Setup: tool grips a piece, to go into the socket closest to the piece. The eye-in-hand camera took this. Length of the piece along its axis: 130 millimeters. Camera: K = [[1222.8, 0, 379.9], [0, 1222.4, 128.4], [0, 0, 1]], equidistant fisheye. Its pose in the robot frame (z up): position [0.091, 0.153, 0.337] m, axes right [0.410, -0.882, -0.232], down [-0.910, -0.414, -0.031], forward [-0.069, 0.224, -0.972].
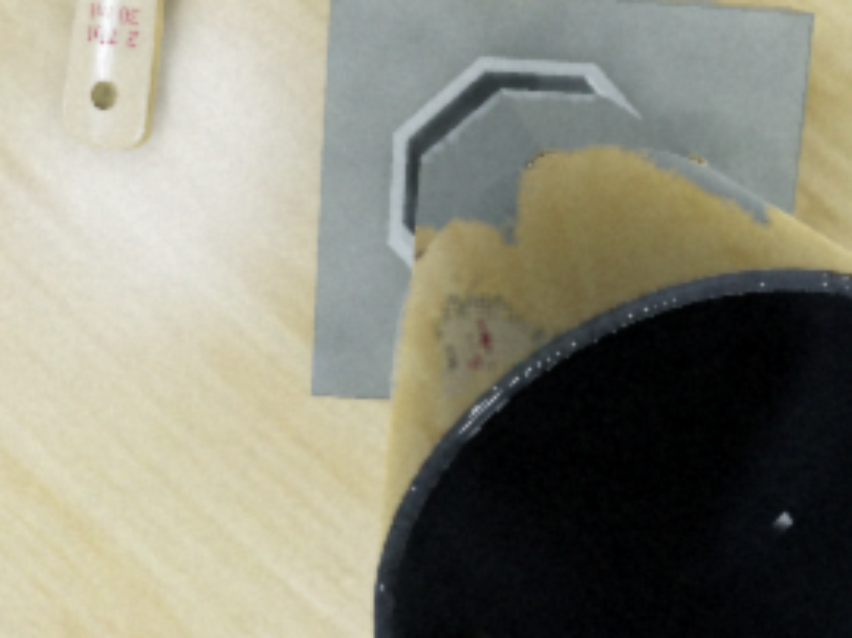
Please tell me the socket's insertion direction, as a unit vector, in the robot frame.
[0.08, 0.29, -0.95]

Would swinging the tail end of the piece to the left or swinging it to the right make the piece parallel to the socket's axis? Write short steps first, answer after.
Leading end at (538, 209)
50 mm back along its center line: (589, 307)
If it were straight, that would be at (575, 277)
The difference has a component of 15.6 px to the right
At about 5.93 px/mm, that's 15.6 / 5.93 = 2.6 mm
Its tail end leans asin(2.6 / 50) = 3° that way, so its leading end points to the left
Answer: Left

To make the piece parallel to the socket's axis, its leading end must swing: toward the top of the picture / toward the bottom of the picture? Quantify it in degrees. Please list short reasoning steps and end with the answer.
Leading end at (538, 209)
50 mm back along its center line: (589, 307)
If it were straight, that would be at (575, 277)
The difference has a component of 30.8 px toward the bottom of the picture
At about 5.76 px/mm, that's 30.8 / 5.76 = 5.3 mm
Its tail end leans asin(5.3 / 50) = 6° that way, so its leading end points toward the top of the picture
Answer: Down, 6°

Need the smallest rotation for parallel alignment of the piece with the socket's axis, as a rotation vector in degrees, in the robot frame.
[-5, 4, 1]

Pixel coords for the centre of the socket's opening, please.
(528, 196)

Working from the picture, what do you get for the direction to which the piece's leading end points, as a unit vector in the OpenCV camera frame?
[-0.05, -0.27, 0.96]

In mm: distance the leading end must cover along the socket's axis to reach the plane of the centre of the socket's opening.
Can't tell exactly when looking along the axis: roughly 0 to 22 mm. A side view would help.

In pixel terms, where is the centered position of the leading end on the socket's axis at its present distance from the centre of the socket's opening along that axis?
(536, 210)

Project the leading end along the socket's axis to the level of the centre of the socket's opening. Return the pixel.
(531, 195)
